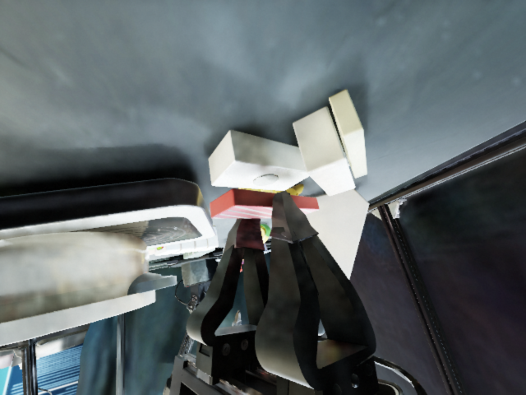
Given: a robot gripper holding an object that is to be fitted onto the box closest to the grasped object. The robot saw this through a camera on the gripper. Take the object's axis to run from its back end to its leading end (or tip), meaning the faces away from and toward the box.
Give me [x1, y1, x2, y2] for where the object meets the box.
[160, 110, 350, 300]
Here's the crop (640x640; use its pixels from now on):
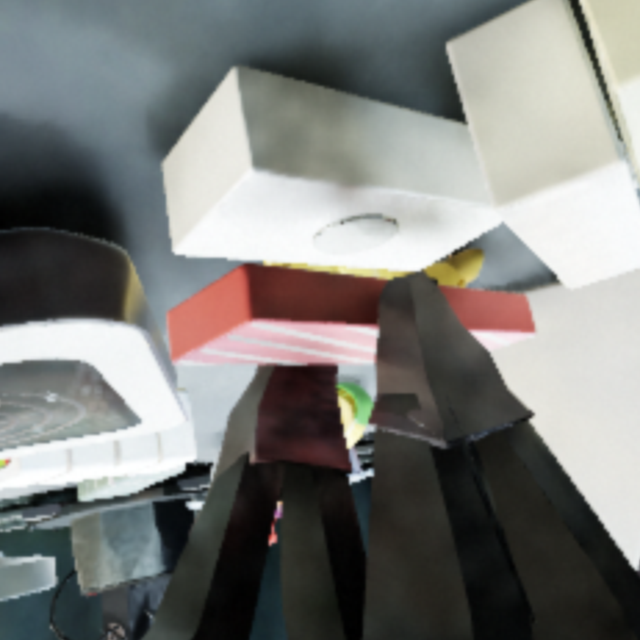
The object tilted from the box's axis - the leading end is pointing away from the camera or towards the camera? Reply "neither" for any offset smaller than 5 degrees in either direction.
neither
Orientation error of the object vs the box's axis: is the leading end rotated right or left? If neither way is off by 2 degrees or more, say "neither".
neither
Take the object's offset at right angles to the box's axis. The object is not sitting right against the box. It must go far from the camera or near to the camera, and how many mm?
Far from the camera, by 9.8 mm.
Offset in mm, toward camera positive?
9.8 mm
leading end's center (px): [369, 302]
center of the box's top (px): [356, 237]
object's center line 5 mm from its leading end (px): [374, 326]
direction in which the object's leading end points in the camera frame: [-0.17, -0.94, 0.28]
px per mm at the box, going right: 4.6
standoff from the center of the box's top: 17.7 mm
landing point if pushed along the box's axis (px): [352, 220]
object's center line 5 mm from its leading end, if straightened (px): [375, 326]
